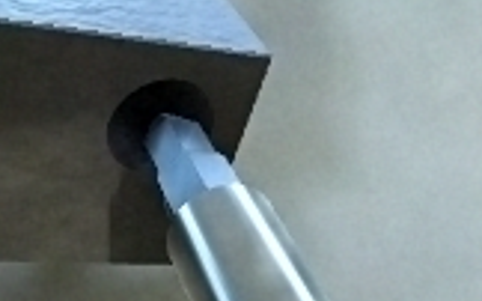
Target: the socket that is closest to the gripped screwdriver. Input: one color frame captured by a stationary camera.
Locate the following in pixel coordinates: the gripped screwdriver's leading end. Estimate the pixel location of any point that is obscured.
(162, 122)
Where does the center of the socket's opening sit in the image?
(161, 126)
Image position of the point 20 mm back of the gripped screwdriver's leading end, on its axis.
(216, 222)
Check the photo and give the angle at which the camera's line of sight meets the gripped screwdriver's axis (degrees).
29
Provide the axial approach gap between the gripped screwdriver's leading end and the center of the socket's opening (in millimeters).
2
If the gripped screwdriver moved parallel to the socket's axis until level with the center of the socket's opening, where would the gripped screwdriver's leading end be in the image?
(155, 110)
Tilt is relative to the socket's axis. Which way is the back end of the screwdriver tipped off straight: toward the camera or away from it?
The back end is tipped toward the camera.
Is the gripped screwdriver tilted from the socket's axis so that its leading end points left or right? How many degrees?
2 degrees right
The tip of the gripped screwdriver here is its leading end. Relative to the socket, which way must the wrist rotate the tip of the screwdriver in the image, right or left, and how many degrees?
Left, 2 degrees
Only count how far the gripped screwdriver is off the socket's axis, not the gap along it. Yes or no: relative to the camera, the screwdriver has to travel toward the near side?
No
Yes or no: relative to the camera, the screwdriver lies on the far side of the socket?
No
